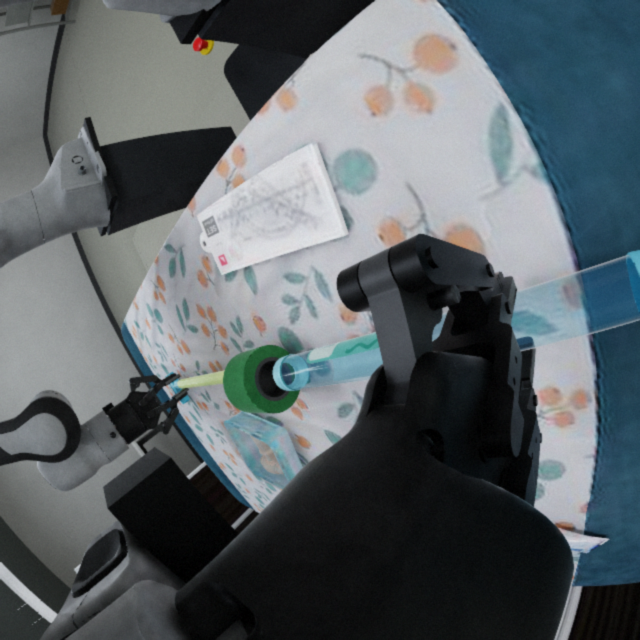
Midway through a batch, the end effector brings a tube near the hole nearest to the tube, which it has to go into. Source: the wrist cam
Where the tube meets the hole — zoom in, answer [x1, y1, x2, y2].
[210, 310, 380, 480]
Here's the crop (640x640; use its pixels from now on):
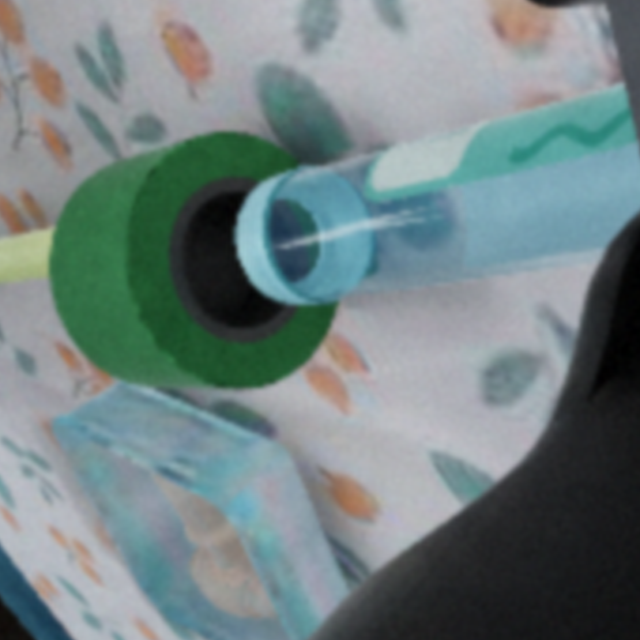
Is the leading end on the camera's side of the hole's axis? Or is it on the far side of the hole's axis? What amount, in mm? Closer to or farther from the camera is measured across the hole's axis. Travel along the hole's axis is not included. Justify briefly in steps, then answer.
Leading end at (286, 240), hole at (241, 259)
Gap along the axis ≈ 28.1 mm
Pushed straight in, it lands at (223, 251)
Its miss has a component of 16.7 px towards the camera
Scale that way ≈ 3.22 px/mm
Offset = 16.7 / 3.22 = 5.2 mm
So: 5.2 mm to the camera's side
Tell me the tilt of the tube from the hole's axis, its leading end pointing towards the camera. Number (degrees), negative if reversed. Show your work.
If it were straight, the tube would be seen about 36° from end-on
It's seen about 36° from end-on
Its tail end leans 36 - 36 = 0°
So: 0
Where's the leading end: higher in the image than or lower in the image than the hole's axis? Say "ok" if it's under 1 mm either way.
Higher
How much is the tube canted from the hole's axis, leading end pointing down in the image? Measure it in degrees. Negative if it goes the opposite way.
1
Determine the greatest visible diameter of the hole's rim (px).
139
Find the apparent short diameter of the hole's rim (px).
115
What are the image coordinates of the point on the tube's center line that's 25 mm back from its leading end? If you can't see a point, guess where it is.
(351, 228)
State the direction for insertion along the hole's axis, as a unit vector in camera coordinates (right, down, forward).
[-0.66, 0.23, 0.71]
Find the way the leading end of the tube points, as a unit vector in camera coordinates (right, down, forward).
[-0.66, 0.24, 0.72]
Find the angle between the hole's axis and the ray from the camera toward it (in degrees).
34
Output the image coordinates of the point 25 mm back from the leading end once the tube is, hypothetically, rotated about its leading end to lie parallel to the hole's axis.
(352, 229)
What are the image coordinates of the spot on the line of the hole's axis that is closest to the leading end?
(305, 249)
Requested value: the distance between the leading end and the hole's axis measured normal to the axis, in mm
5.9
